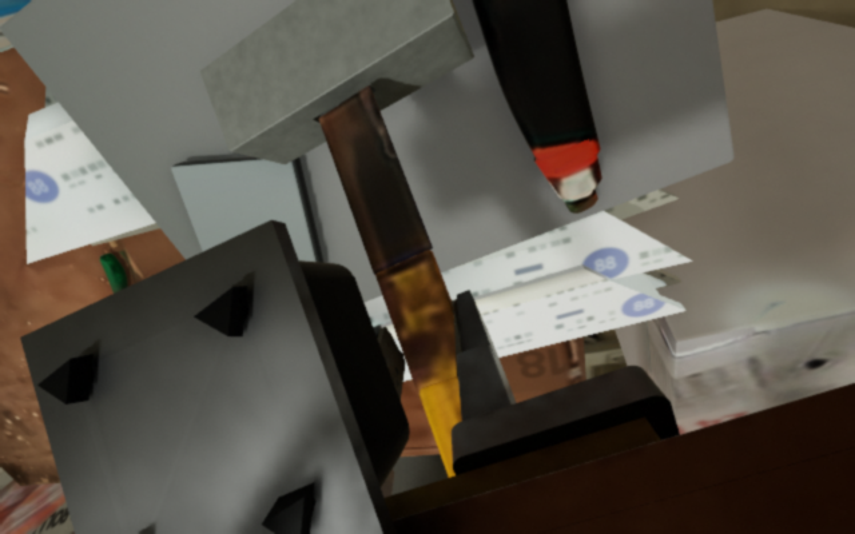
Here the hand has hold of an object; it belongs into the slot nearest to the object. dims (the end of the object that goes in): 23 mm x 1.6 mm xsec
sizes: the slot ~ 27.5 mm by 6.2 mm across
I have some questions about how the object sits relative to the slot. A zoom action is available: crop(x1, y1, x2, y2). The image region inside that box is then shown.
crop(150, 0, 490, 340)
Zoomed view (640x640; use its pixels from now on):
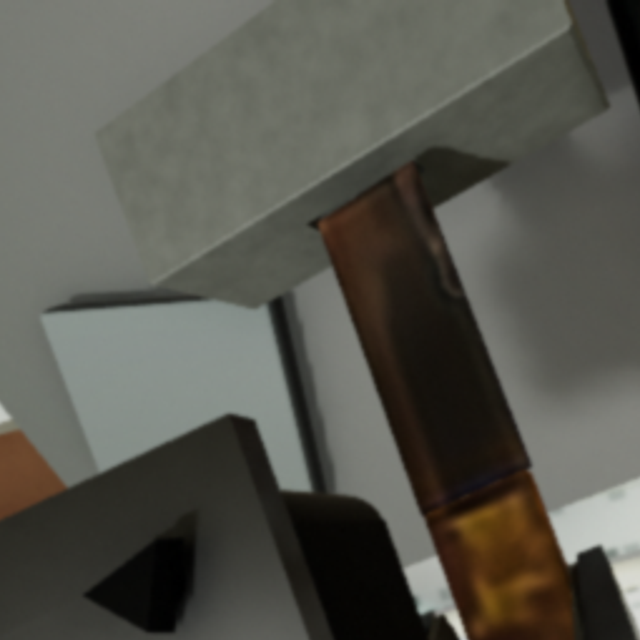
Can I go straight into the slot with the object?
Not yet. Swing the object's back end 7° to the far side, pivoting on its leading end. Shift the object 13.1 mm to the far side. Then push it straight in.
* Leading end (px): (364, 193)
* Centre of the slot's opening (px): (365, 197)
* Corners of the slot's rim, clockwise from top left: (305, 224), (413, 160), (426, 170), (321, 232)
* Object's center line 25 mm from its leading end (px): (407, 307)
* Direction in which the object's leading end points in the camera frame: [-0.35, -0.92, 0.16]
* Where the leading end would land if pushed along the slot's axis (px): (354, 166)
